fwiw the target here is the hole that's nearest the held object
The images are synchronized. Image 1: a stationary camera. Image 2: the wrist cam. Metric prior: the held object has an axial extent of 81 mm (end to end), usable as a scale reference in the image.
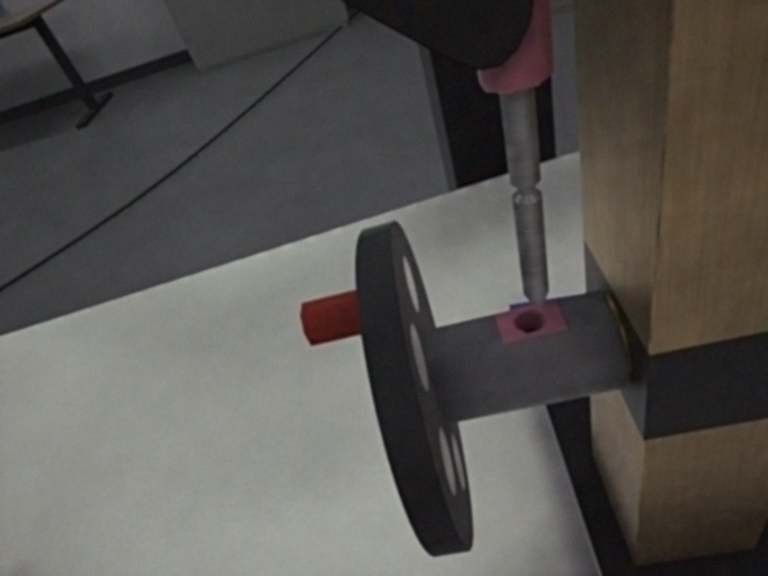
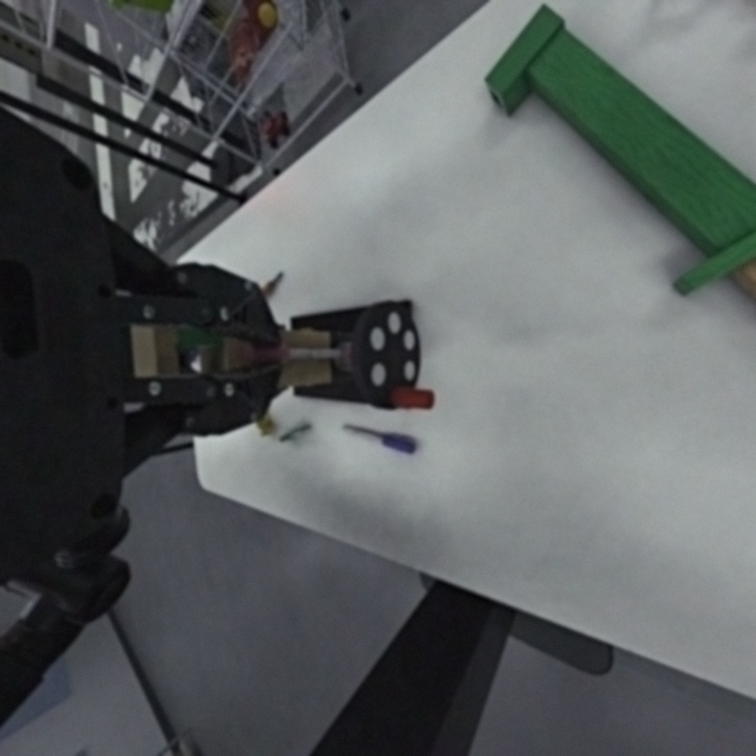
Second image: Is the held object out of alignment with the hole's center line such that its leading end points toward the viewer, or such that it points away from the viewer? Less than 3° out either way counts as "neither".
neither

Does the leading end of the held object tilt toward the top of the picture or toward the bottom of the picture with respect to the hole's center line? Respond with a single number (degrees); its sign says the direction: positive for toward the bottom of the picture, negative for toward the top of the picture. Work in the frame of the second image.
1

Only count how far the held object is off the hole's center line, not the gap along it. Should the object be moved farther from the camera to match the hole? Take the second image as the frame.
No

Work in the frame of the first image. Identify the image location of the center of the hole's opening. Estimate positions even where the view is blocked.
(529, 321)

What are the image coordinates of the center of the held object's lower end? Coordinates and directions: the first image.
(537, 301)

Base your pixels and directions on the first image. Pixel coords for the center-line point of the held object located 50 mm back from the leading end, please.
(518, 105)

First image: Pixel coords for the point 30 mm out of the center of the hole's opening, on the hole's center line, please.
(516, 228)

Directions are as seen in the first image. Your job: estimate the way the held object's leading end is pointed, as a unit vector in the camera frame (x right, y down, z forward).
[0.25, 0.73, 0.64]

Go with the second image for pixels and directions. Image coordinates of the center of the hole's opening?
(351, 356)

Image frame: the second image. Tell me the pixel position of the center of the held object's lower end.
(341, 353)

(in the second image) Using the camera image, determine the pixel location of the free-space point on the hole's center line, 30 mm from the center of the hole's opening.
(325, 357)

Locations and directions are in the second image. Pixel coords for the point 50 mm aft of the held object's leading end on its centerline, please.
(290, 353)

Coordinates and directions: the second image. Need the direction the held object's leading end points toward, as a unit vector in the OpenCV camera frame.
[0.62, -0.07, 0.78]

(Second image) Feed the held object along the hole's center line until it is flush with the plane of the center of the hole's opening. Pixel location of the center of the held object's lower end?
(349, 353)

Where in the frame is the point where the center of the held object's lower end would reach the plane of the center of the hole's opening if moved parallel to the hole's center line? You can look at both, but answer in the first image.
(540, 327)

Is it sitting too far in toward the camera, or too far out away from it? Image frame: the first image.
Too far in toward the camera
